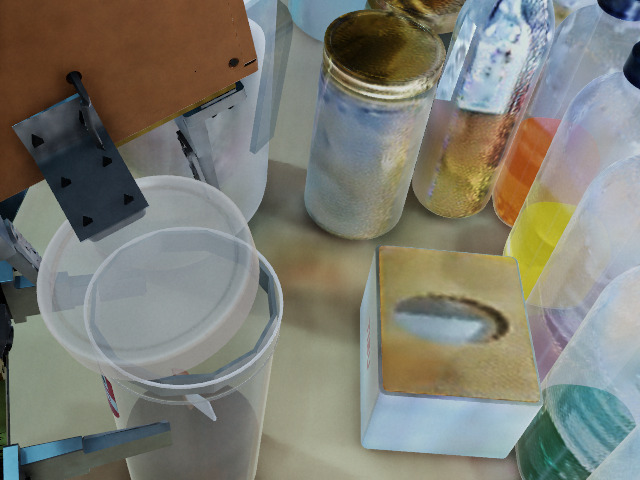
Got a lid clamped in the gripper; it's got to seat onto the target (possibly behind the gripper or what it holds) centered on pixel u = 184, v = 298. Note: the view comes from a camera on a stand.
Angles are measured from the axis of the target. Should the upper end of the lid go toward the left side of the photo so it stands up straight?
No

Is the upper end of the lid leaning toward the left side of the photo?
Yes

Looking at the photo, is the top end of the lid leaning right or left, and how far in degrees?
Left, 13°

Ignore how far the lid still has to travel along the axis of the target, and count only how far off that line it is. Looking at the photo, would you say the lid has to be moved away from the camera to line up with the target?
Yes

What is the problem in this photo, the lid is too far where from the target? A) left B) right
A

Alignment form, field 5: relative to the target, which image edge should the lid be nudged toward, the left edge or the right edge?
Right edge

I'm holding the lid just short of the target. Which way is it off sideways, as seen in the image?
Left.

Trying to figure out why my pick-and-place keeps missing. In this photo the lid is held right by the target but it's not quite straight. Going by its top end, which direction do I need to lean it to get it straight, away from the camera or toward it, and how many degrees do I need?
Away from the camera, 5°

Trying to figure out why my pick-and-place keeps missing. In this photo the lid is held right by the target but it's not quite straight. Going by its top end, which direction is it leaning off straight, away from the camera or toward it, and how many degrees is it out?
Toward the camera, 5°
